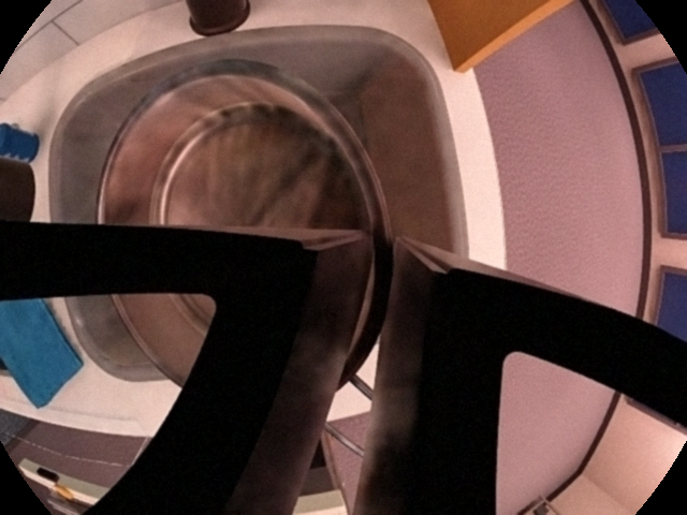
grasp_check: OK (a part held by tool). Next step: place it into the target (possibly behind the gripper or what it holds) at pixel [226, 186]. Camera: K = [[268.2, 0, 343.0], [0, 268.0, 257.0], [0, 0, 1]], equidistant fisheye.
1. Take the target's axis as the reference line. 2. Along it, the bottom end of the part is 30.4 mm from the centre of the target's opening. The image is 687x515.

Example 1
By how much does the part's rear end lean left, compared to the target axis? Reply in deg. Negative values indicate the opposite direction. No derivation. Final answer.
23
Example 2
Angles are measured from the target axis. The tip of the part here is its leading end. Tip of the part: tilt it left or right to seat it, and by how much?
Left by 23°
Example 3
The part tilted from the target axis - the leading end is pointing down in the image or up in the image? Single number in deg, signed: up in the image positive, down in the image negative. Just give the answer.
7
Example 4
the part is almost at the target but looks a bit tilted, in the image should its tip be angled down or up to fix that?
its tip should be angled down.
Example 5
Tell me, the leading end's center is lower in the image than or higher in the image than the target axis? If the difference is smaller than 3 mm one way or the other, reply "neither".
Lower
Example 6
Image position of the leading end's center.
[244, 237]
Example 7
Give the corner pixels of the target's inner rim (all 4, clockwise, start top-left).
[61, 107], [415, 38], [460, 306], [96, 369]
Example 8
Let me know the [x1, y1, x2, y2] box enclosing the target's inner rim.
[61, 38, 460, 369]
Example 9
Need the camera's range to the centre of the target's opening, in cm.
12.7 cm
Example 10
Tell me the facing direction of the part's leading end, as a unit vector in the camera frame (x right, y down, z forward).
[0.19, -0.24, 0.95]
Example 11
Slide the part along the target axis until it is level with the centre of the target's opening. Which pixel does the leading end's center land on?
[255, 234]
